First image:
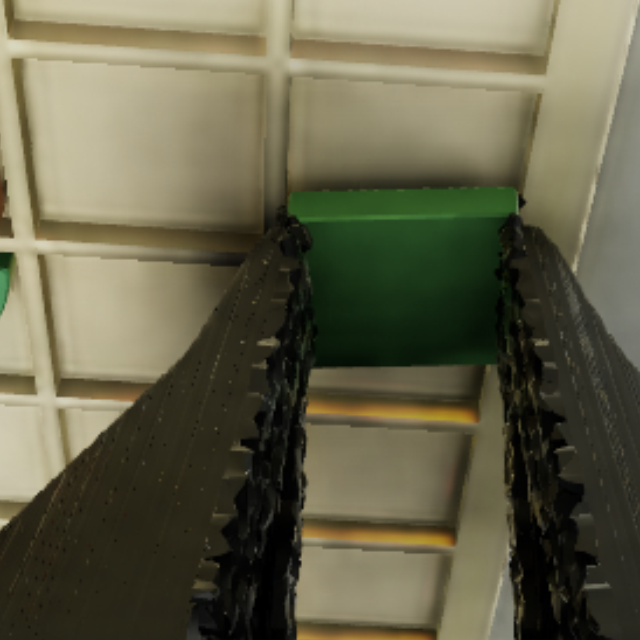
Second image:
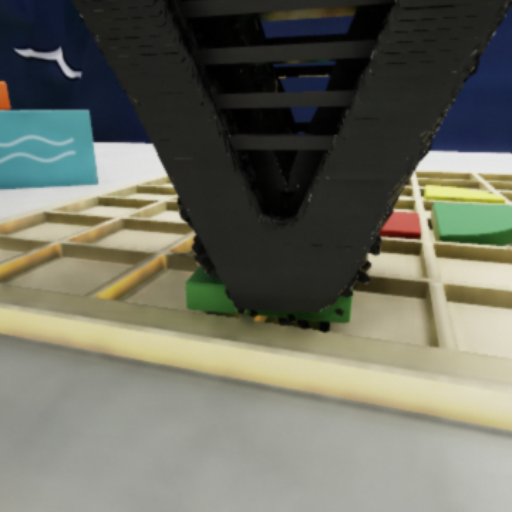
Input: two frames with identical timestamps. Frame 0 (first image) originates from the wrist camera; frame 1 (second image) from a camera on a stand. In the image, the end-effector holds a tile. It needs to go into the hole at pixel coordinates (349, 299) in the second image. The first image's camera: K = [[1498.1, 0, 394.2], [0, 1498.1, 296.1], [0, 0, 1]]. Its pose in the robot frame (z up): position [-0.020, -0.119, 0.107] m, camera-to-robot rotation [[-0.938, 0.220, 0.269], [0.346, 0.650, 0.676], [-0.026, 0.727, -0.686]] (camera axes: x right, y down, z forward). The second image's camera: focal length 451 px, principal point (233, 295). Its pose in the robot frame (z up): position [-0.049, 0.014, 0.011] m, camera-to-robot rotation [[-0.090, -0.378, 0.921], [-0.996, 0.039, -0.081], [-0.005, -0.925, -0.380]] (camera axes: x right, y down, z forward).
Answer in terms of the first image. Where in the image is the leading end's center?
(405, 267)
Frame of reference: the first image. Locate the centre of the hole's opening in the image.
(405, 178)
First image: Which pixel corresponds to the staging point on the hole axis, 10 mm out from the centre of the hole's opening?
(403, 240)
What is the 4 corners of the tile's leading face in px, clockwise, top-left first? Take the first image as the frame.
(288, 190), (517, 185), (511, 336), (306, 341)
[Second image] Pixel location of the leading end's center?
(276, 285)
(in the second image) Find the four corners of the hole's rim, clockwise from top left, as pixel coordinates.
(289, 267), (430, 282), (440, 348), (250, 321)
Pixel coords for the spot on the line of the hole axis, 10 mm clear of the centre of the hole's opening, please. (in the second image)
(354, 244)
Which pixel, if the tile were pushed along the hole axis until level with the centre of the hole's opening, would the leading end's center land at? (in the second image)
(276, 293)
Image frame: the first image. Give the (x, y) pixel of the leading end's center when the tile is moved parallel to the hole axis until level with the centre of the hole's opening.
(406, 259)
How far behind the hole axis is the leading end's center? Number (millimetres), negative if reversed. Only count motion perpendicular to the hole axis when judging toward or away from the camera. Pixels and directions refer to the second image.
0.9
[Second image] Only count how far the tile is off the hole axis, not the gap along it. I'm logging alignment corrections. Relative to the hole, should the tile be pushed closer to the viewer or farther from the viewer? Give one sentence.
It should be pushed closer to the viewer.
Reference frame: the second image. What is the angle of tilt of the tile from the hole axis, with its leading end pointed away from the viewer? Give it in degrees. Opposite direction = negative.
1
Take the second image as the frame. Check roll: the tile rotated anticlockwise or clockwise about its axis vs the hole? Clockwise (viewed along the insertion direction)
anticlockwise
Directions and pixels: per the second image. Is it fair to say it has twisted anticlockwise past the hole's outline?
Yes
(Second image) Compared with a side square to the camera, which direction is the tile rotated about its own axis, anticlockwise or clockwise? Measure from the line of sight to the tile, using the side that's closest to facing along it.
clockwise
